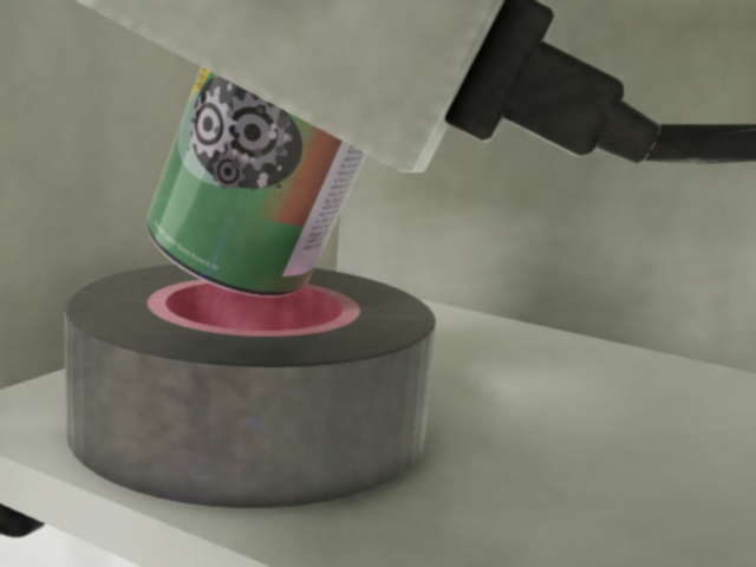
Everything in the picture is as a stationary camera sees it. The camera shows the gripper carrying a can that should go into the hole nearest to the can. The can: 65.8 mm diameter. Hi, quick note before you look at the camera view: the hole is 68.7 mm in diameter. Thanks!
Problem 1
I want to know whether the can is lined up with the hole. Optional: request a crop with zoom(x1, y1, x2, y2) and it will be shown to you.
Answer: zoom(0, 20, 400, 420)
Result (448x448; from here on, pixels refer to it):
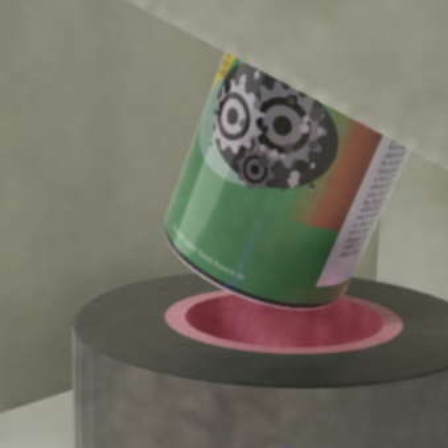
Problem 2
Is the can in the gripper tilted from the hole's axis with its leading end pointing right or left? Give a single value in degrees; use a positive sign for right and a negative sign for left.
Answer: -18
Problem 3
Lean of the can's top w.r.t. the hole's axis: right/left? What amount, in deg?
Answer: right, 18°
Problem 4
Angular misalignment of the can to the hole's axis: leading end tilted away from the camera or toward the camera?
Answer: away
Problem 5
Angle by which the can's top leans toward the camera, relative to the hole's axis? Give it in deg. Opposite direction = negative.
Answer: 14
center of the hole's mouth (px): (285, 317)
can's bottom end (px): (255, 258)
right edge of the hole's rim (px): (383, 320)
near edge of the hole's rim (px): (286, 347)
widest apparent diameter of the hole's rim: 199 px
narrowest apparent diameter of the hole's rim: 54 px
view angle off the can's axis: 64°
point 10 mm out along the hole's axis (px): (287, 289)
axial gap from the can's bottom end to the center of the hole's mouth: 20.2 mm
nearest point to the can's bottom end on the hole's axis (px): (288, 261)
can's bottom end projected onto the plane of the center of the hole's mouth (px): (253, 315)
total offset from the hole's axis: 11.4 mm
